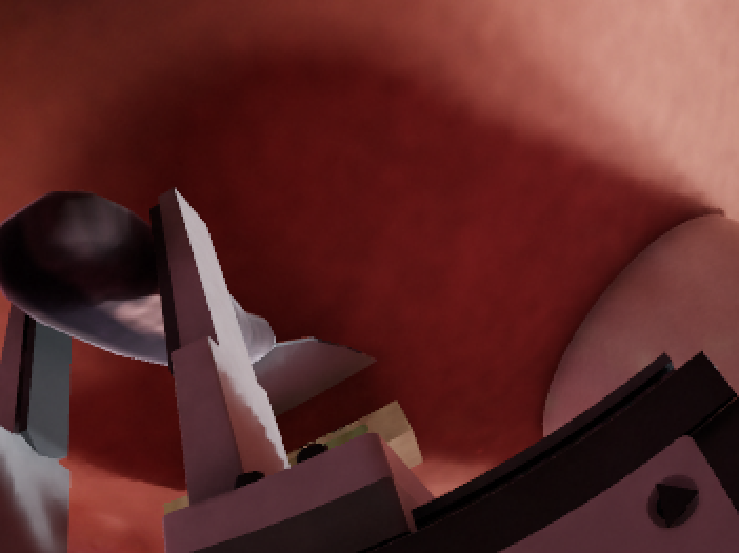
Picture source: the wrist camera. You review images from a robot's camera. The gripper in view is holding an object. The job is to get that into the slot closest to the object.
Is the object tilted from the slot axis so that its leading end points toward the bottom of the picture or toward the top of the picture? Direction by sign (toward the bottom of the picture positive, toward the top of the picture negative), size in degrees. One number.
-17
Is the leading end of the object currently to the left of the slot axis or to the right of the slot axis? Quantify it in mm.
Right, 15.5 mm
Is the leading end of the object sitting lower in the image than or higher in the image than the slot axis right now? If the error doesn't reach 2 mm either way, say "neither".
Higher
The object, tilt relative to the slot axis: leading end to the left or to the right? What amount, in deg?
Right, 8 deg
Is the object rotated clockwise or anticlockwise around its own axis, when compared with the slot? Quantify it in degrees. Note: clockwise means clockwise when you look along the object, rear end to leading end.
Clockwise, 1 deg
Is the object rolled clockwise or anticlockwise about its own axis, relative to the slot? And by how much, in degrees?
Clockwise, 1 deg
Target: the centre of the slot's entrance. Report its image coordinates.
[309, 455]
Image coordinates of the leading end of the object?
[324, 389]
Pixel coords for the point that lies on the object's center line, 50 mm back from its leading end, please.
[286, 371]
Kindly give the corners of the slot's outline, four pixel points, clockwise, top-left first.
[249, 476], [366, 422], [370, 430], [252, 485]
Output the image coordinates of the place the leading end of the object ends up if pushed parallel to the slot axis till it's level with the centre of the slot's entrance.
[332, 403]
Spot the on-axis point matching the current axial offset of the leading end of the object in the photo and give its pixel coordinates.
[301, 443]
